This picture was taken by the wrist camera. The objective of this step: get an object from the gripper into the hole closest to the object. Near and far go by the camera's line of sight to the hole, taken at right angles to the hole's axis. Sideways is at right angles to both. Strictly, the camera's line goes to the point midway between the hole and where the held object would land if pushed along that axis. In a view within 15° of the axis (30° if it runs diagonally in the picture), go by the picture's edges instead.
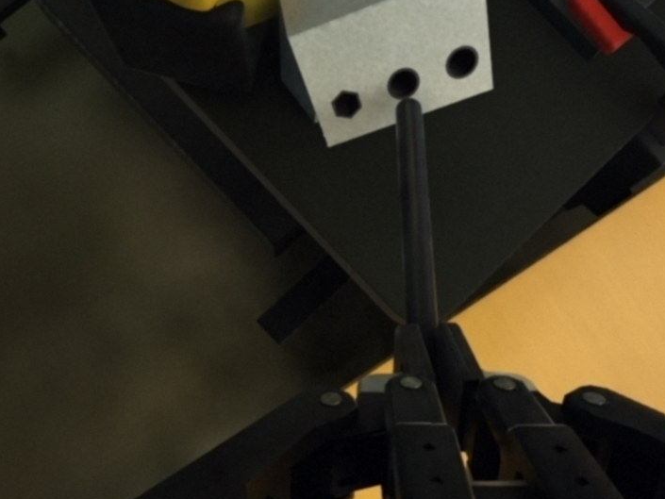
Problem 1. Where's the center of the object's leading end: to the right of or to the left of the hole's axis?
Left
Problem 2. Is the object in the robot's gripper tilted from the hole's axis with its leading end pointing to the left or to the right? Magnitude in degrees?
14° right
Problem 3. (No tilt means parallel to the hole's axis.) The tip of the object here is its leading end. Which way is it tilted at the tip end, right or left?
right
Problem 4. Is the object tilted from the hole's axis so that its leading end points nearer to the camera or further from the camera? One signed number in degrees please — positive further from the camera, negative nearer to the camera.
-9
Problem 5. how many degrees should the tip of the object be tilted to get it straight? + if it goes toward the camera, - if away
-9°
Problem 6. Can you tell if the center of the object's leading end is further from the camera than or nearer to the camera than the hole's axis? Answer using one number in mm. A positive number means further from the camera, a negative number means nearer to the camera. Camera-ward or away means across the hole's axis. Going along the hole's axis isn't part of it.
+2
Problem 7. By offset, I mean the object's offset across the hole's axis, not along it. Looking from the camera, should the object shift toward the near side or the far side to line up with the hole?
Near side
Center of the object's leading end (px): (408, 104)
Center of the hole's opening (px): (403, 84)
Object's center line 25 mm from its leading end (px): (411, 157)
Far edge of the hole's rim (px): (408, 95)
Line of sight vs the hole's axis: 32°
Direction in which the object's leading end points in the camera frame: [0.00, -0.92, 0.38]
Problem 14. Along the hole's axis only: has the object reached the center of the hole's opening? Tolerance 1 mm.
No
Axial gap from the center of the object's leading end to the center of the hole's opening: 11 mm
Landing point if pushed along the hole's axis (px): (402, 89)
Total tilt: 16°
